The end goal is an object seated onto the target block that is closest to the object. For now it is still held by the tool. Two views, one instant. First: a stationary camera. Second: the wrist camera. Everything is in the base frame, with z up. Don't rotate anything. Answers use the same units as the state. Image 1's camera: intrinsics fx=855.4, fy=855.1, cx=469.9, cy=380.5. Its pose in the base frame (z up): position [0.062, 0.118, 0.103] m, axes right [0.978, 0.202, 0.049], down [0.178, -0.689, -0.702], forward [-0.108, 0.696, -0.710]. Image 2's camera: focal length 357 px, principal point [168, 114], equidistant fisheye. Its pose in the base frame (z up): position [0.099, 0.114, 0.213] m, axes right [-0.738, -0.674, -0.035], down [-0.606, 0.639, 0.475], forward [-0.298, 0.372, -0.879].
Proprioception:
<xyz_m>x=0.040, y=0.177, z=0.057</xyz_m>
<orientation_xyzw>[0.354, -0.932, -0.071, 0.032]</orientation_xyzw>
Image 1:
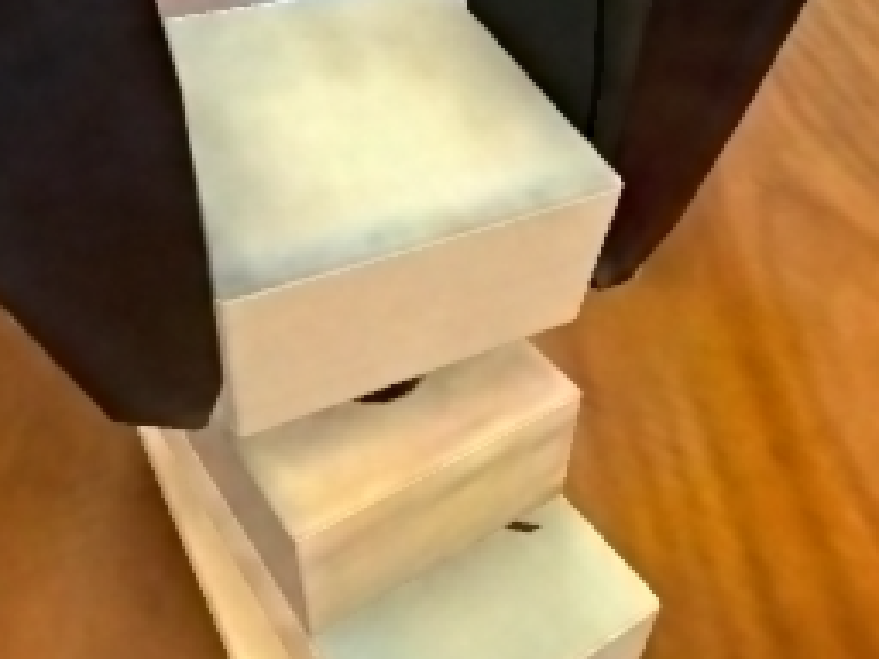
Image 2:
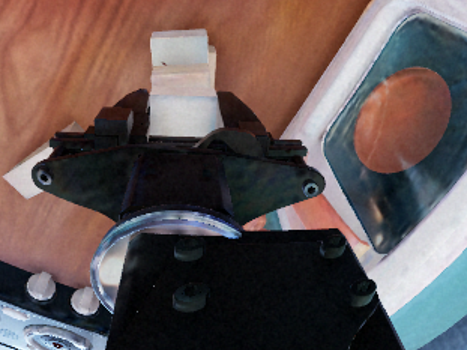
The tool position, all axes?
x=0.040, y=0.177, z=0.057
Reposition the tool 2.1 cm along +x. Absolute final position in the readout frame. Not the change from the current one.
x=0.061, y=0.177, z=0.057
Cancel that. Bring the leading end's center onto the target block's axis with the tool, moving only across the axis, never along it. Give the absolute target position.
x=0.042, y=0.175, z=0.057
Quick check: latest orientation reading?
[0.354, -0.932, -0.071, 0.032]
